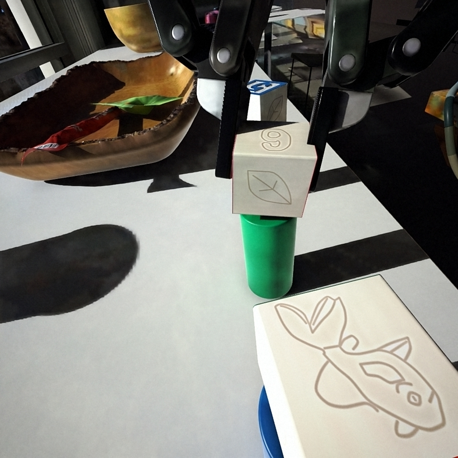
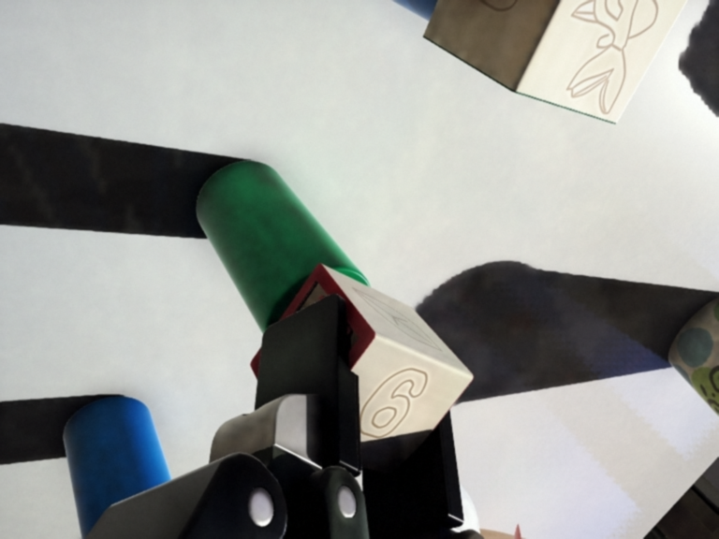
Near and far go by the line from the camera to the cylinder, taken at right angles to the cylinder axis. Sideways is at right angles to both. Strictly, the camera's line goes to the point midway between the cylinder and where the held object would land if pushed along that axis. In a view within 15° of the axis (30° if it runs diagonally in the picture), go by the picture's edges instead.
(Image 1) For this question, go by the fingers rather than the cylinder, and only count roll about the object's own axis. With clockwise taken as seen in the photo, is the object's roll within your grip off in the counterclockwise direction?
Yes
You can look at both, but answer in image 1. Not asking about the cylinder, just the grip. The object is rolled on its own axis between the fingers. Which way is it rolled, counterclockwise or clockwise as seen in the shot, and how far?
Counterclockwise, 9.8°
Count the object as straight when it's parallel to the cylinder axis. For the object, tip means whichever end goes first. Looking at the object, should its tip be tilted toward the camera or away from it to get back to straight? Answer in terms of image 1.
toward
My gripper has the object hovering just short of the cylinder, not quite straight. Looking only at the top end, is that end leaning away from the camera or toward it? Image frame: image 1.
Toward the camera.
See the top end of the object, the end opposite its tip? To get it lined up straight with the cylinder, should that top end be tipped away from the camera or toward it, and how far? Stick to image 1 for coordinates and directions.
Away from the camera, 3.6 degrees.
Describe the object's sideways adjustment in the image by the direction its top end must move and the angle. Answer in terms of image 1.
Left, 6.4°
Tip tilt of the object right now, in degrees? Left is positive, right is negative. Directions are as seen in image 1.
+6.4°
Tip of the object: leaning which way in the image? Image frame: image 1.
Left
